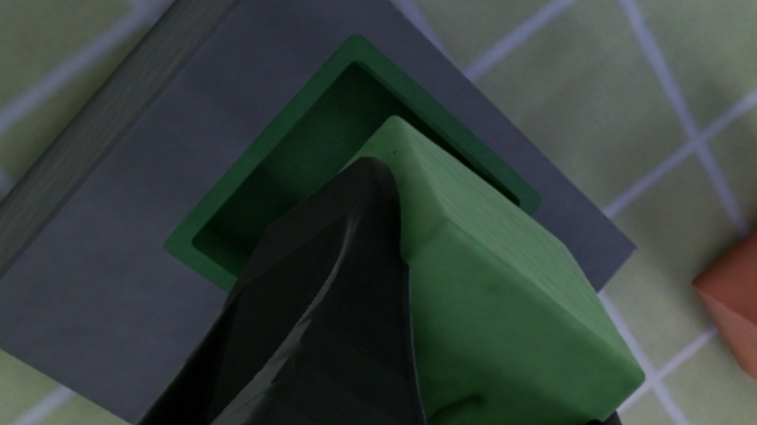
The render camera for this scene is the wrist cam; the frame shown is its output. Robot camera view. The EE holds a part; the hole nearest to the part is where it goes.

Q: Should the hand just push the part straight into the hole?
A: Not yet. Swing the part's back end 9 degrees right and 4 degrees toward the top of the picture, pivoting on its leading end. Twist it 3 degrees clockwise, as seen from its back end. Then push it straight in.

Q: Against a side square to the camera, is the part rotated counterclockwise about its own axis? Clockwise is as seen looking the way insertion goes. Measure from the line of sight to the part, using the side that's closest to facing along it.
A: Yes

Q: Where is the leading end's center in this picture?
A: (406, 268)

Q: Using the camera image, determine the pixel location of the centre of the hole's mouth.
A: (365, 221)

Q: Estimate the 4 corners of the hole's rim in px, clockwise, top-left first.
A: (358, 48), (523, 202), (372, 374), (188, 243)

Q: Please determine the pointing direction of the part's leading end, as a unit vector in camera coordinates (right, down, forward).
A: [-0.22, -0.43, 0.87]

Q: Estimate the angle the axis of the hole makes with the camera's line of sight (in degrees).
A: 25 degrees

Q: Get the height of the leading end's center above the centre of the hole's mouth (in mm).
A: 21.8 mm

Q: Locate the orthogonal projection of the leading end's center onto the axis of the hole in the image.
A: (408, 270)

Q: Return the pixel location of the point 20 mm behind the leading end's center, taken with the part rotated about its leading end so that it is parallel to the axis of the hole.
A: (456, 325)
